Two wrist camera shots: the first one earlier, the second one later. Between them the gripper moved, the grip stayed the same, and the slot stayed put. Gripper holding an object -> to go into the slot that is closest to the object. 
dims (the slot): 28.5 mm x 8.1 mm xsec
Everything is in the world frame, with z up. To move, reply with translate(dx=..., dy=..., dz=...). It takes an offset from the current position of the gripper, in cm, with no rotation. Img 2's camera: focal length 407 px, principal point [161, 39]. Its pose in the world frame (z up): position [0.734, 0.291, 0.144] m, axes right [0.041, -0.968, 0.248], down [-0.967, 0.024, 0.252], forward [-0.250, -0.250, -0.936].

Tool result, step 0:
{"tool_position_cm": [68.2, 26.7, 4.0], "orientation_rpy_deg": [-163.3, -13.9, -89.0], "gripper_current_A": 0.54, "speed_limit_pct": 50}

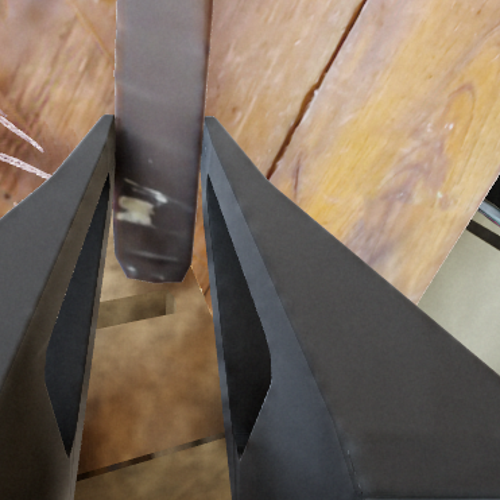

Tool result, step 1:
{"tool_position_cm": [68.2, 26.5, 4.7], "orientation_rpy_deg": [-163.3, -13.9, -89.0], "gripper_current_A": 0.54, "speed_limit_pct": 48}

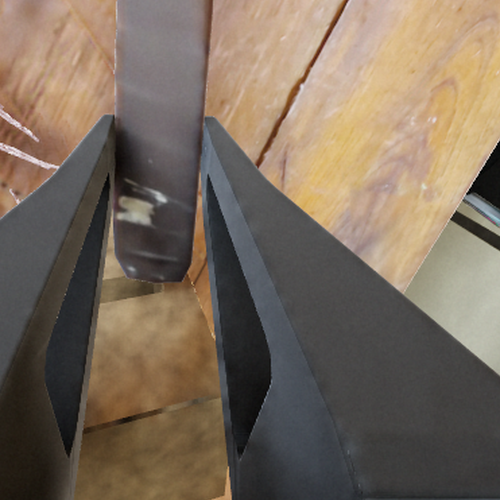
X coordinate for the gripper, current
68.2 cm
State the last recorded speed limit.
48%
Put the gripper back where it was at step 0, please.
translate(dx=0.0, dy=0.2, dz=-0.7)
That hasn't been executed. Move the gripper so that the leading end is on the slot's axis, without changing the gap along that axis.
translate(dx=0.0, dy=1.0, dz=-0.2)
